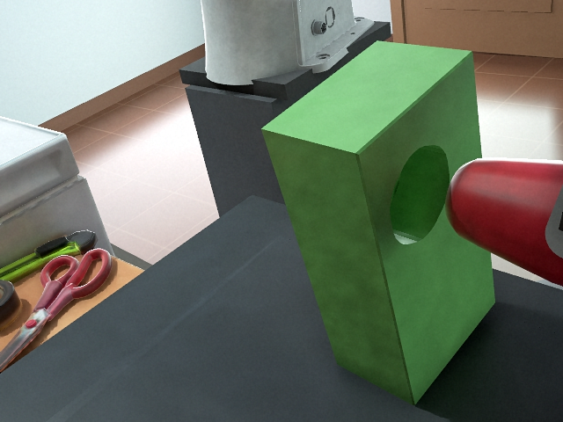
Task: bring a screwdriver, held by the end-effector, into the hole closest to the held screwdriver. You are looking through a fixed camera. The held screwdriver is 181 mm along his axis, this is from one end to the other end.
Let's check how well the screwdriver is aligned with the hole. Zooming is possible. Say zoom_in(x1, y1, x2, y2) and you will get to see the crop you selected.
zoom_in(303, 50, 563, 310)
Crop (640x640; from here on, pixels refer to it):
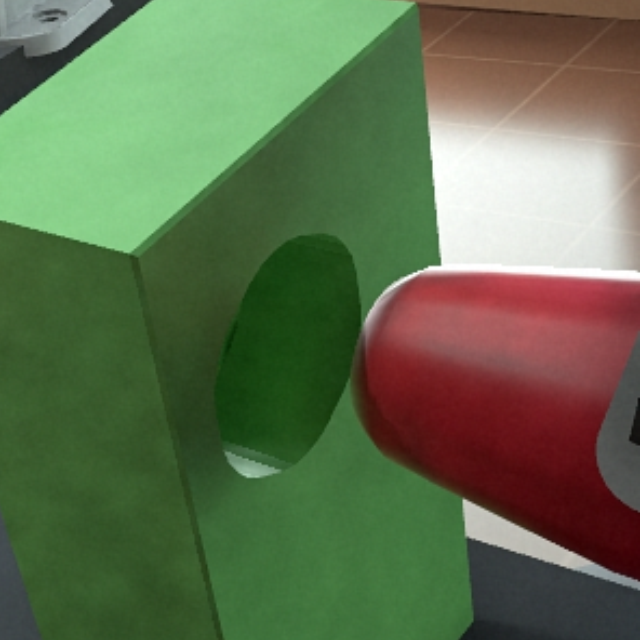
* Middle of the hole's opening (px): [291, 356]
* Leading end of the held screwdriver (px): [381, 352]
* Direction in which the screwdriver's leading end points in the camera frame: [-0.71, -0.24, 0.67]
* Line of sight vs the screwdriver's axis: 62.5°
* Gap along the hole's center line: 0.0109 m
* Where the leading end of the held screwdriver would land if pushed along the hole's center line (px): [293, 328]

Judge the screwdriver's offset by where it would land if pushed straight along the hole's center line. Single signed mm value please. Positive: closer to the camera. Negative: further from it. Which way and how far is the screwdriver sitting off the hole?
1.3

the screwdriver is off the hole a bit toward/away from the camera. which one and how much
toward, 1.3 mm
